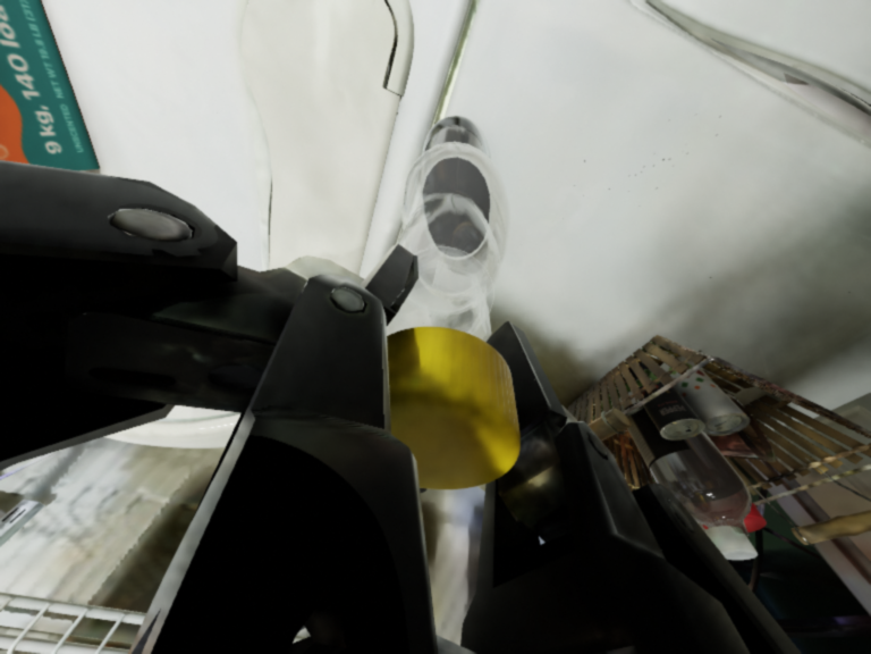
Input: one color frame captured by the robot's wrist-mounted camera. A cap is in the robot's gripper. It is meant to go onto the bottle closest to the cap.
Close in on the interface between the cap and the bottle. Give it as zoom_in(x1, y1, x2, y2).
zoom_in(290, 210, 550, 470)
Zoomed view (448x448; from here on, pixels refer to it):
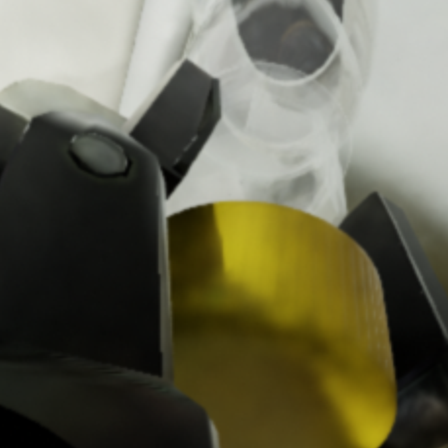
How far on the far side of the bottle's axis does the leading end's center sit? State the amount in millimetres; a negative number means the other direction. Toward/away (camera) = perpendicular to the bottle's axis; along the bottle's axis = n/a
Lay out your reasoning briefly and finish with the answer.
Leading end at (251,299), bottle at (251,210)
Gap along the axis ≈ 14.1 mm
Pushed straight on, it lands at (259,232)
Its miss has a component of 20.1 px farther from the camera
Scale that way ≈ 4.85 px/mm
Offset = 20.1 / 4.85 = 4.1 mm
Final answer: +4.1
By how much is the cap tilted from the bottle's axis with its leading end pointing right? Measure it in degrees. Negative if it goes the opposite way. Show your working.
Leading end at (251,299)
10 mm back along its center line: (243,363)
If it were straight, that would be at (243,363)
The difference has a component of 0.1 px right
At about 8.34 px/mm, that's 0.1 / 8.34 = 0.0 mm
Its tail end leans asin(0.0 / 10) = 0° that way
Final answer: 0
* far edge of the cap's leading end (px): (240,370)
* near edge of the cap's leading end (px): (266,199)
